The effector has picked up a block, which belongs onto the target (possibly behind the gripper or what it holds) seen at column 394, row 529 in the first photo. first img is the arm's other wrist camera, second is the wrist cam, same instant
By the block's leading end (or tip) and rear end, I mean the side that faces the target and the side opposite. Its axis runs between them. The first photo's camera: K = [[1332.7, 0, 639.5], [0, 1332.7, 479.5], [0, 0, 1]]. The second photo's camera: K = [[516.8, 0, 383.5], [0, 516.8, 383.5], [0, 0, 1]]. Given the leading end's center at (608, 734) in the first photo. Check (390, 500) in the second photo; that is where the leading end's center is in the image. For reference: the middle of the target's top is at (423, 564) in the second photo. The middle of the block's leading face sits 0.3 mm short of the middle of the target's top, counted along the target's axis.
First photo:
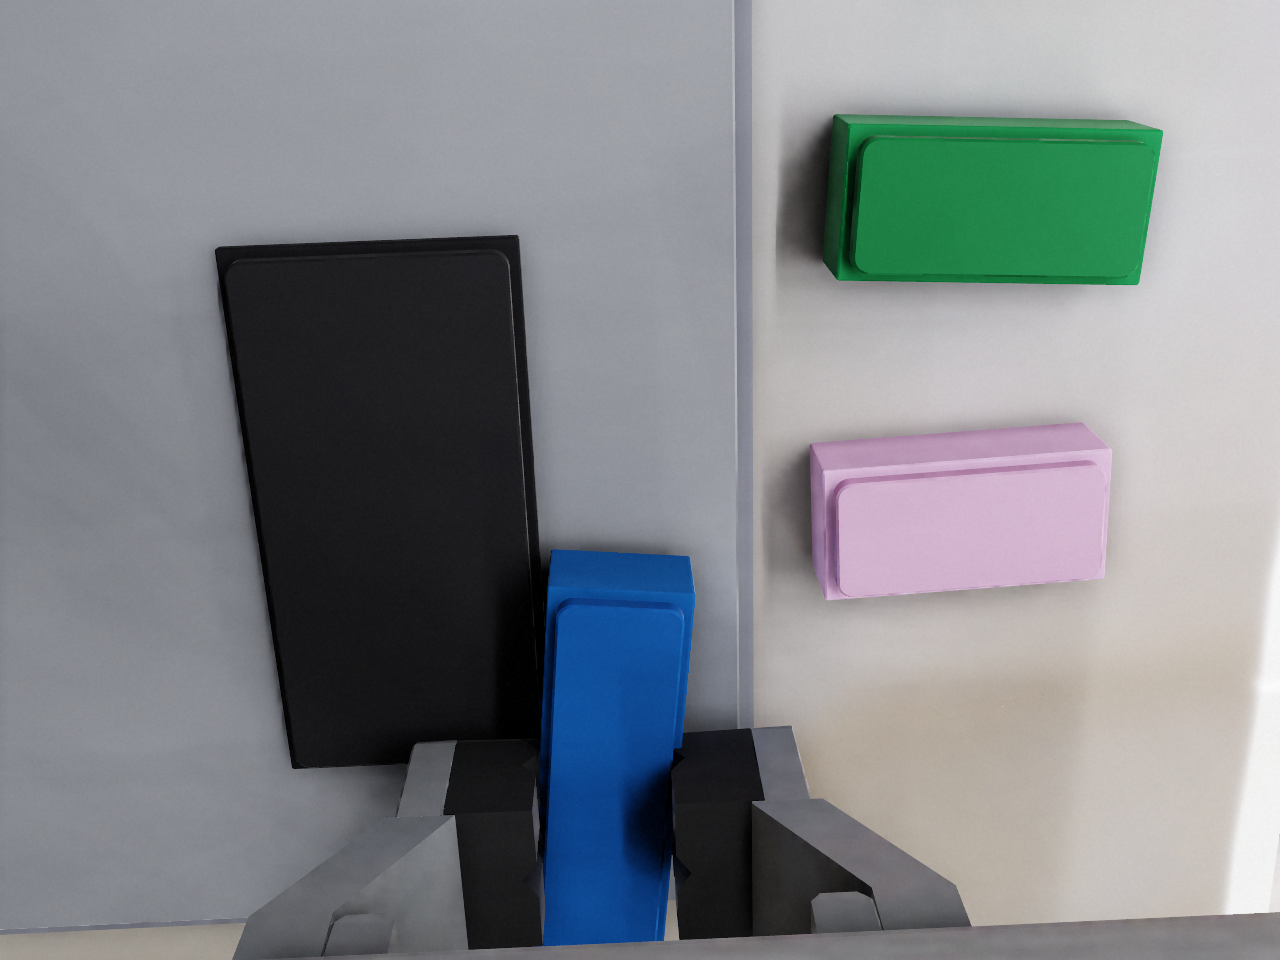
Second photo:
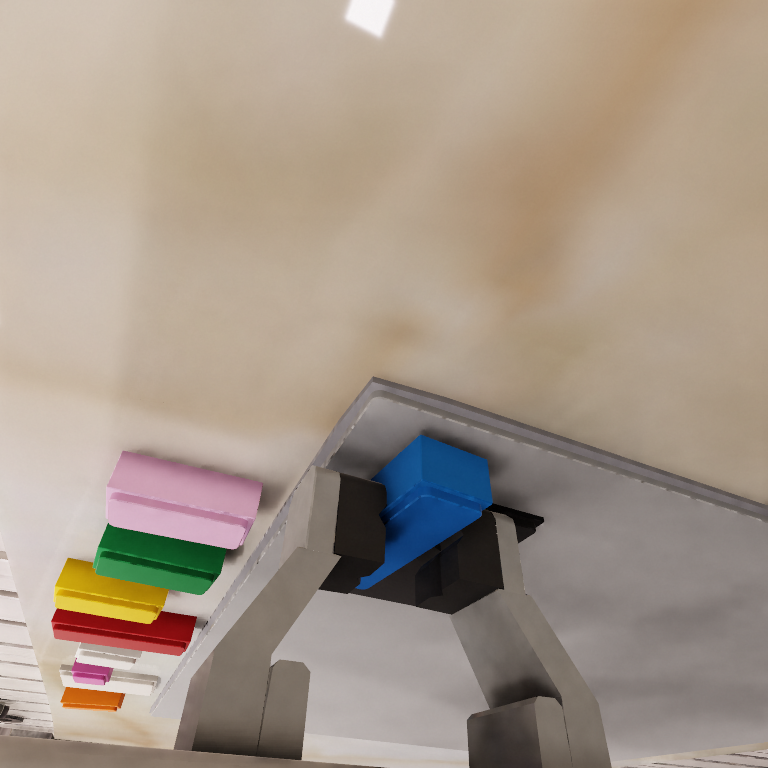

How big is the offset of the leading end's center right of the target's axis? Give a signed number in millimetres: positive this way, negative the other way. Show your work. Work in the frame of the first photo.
Leading end at (608, 734), target at (394, 529)
Gap along the axis ≈ 0.3 mm
Pushed straight on, it lands at (608, 733)
Its miss has a component of 238.9 px right
Scale that way ≈ 8.61 px/mm
Offset = 238.9 / 8.61 = 27.7 mm
Final answer: 27.7
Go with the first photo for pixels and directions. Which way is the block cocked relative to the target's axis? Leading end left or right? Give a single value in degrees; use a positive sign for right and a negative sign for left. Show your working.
Leading end at (608, 734)
10 mm back along its center line: (608, 782)
If it were straight, that would be at (609, 781)
The difference has a component of 0.6 px left
At about 8.79 px/mm, that's 0.6 / 8.79 = 0.1 mm
Its rear end leans asin(0.1 / 10) = 1° that way, so its leading end points right
Final answer: 1
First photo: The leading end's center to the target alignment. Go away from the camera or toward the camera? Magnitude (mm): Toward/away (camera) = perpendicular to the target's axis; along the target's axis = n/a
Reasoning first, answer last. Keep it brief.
The first photo: leading end at (608, 734), target at (394, 529)
The second photo: leading end at (390, 500), target at (423, 564)
Let g be the gap along the axis, d the offset away from the first photo's camera, and s the offset to the right in the first photo
s ≈ 27.7 mm
In the first photo it looks 15.1 mm out along the axis: 0.42 g + 0.89 d - 0.2 s = 15.1
In the second photo it looks -13.3 mm out along the axis: 0.92 g - 0.3 d - 0.24 s = -13.3
Solving: g = 0.3 mm, d = 23.1 mm
Final answer: toward, 23.1 mm
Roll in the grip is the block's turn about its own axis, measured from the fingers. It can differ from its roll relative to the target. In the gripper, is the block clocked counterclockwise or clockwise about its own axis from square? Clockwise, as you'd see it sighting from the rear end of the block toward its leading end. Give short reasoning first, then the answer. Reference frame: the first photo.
Across its leading end, its midline runs from (542, 731) to (674, 737)
Square in the fingers, that would run from (542, 737) to (674, 731)
So it's rolled about 6° clockwise
Final answer: clockwise
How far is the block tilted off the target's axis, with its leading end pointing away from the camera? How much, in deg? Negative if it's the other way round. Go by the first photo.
0
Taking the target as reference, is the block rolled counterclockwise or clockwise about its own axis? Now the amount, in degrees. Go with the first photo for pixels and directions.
clockwise, 6 deg
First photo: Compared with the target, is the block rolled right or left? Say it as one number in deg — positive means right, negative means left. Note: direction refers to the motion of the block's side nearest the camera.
6
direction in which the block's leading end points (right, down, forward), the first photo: [-0.02, -0.37, 0.93]
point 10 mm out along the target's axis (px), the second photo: (424, 601)
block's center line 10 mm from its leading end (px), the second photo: (389, 543)
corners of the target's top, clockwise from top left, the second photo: (331, 590), (429, 500), (540, 530), (419, 607)
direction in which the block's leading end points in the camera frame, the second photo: [0.02, -0.75, 0.67]
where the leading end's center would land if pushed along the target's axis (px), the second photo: (390, 499)
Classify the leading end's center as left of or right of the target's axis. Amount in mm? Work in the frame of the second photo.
left, 8.1 mm
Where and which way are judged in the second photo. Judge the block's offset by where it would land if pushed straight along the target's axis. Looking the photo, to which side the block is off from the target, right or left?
Left
